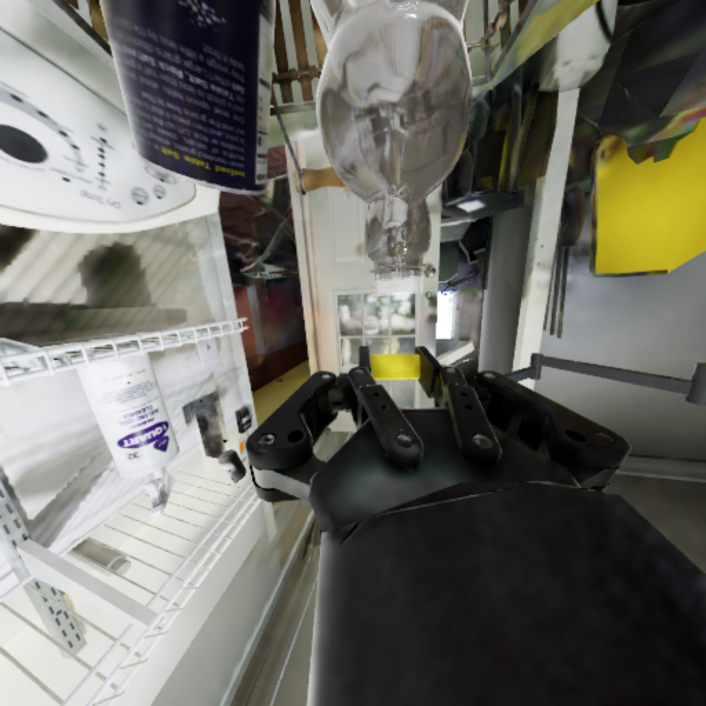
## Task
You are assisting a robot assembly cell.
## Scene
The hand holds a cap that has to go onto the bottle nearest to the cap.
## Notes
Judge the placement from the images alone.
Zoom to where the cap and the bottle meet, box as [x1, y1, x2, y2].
[320, 260, 470, 410]
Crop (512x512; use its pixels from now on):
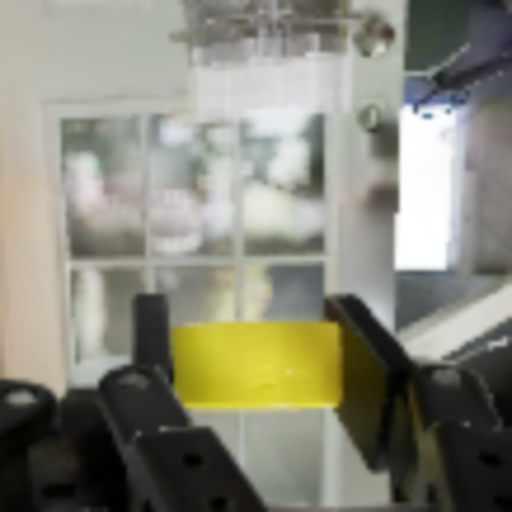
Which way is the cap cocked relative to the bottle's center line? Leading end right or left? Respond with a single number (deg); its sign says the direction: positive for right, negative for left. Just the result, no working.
-1
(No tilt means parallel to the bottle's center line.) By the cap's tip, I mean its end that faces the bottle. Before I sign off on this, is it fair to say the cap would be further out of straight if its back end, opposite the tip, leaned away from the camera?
No
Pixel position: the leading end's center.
(253, 326)
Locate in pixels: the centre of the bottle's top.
(267, 118)
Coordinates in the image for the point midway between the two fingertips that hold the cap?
(241, 330)
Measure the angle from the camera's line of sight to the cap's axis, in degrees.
87°
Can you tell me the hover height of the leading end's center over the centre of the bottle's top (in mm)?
41 mm
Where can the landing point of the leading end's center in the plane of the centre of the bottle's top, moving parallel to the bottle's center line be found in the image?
(250, 119)
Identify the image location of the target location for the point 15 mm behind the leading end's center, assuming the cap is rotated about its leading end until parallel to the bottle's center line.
(254, 395)
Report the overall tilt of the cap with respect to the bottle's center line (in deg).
18°
